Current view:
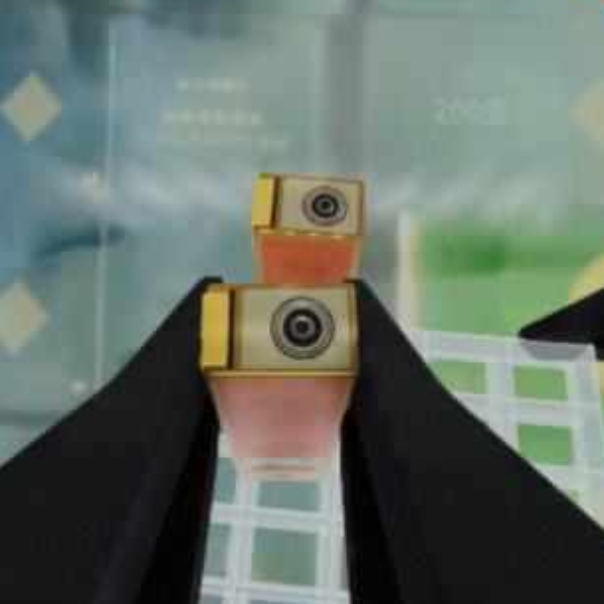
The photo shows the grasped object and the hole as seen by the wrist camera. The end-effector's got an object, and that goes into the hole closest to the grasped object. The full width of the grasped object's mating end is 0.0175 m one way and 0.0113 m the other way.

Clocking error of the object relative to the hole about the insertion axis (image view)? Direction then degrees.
CCW 6 deg
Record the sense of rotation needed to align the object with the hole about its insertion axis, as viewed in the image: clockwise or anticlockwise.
clockwise
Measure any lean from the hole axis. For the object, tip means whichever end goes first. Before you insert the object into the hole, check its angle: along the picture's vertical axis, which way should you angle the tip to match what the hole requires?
Down
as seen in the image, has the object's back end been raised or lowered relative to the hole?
it's been lowered.
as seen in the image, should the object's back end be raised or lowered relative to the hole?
it should be raised.
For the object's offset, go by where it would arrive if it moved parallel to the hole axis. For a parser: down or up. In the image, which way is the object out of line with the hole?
up
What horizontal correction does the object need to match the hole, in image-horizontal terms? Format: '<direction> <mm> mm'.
right 1.7 mm
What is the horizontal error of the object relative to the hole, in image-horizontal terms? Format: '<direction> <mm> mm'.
left 1.7 mm
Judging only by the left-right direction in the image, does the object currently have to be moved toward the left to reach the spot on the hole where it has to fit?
No
